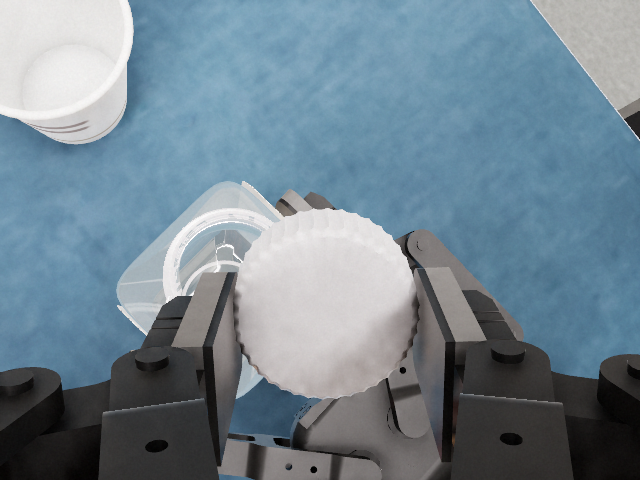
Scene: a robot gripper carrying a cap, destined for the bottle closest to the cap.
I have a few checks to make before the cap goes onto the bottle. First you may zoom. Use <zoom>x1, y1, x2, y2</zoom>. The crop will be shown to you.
<zoom>120, 90, 510, 480</zoom>
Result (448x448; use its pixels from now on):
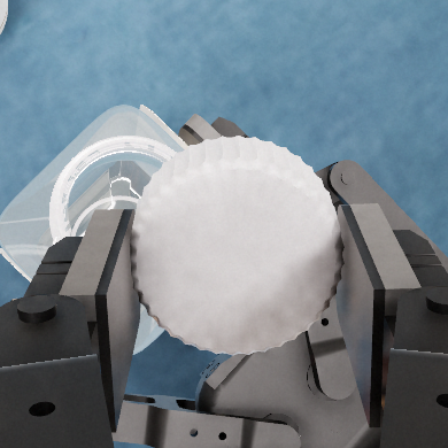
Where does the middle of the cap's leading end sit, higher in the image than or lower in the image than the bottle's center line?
Lower
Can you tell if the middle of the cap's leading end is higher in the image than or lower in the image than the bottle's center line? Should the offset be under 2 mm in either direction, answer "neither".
Lower
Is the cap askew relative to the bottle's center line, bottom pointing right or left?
Right
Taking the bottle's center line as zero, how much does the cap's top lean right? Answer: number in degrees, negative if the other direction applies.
-6
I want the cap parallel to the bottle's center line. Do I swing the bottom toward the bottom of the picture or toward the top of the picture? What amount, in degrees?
Down, 26°
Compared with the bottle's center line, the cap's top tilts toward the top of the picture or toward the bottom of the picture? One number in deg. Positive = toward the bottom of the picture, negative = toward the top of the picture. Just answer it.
+26
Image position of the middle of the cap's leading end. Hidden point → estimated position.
[235, 231]
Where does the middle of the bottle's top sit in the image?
[129, 207]
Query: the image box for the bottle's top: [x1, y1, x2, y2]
[61, 141, 197, 276]
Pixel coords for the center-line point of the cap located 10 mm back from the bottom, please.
[235, 253]
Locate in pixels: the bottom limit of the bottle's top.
[128, 276]
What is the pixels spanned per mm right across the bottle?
4.5
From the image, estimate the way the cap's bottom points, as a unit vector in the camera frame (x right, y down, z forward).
[-0.01, -0.32, 0.95]
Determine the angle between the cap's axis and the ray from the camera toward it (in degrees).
23°
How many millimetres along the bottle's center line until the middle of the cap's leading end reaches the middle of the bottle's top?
Can't tell exactly from nearly end-on: roughly 29 to 49 mm. A look from the side would help.
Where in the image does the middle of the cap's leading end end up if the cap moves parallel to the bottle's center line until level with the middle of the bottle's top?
[211, 241]
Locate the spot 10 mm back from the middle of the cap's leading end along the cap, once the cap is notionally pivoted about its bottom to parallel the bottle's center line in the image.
[243, 227]
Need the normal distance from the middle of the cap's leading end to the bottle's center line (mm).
19.8 mm
